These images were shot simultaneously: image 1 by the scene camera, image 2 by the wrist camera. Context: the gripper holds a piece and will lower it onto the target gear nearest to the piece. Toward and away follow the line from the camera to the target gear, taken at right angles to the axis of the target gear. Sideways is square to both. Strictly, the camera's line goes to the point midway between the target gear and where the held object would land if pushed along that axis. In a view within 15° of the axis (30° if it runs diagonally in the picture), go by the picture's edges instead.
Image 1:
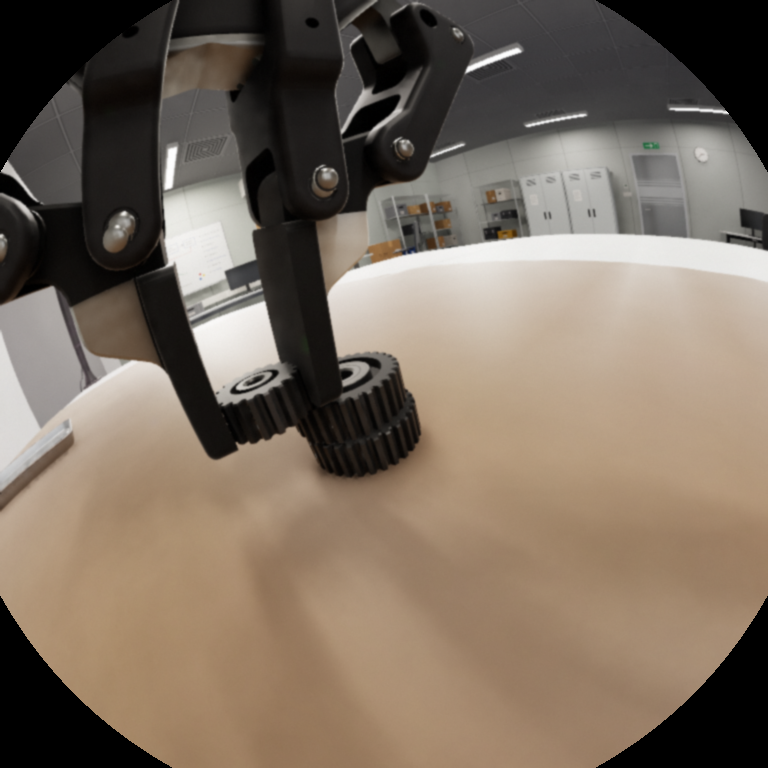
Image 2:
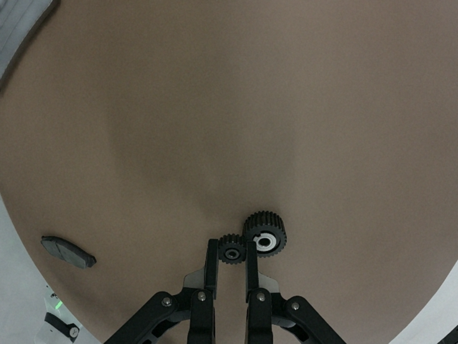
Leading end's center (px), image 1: (269,417)
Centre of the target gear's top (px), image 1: (339,375)
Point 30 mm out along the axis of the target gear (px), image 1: (304,266)
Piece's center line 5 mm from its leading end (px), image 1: (261,398)
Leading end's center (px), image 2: (232,245)
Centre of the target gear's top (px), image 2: (264,242)
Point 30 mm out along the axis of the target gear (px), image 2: (266,274)
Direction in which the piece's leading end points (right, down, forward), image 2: [0.07, -0.35, 0.93]
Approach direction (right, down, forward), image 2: [0.09, -0.36, 0.93]
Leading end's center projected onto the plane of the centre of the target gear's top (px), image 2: (232,244)
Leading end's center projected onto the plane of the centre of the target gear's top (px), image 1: (270,418)
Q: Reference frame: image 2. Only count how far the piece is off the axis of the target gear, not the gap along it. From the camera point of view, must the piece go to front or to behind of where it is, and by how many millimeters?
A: To front, 2 mm
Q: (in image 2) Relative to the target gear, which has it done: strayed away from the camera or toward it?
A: away
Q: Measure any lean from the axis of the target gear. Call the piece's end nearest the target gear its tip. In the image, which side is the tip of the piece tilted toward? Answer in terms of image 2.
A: Left
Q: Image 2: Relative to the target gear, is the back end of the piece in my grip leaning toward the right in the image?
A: Yes
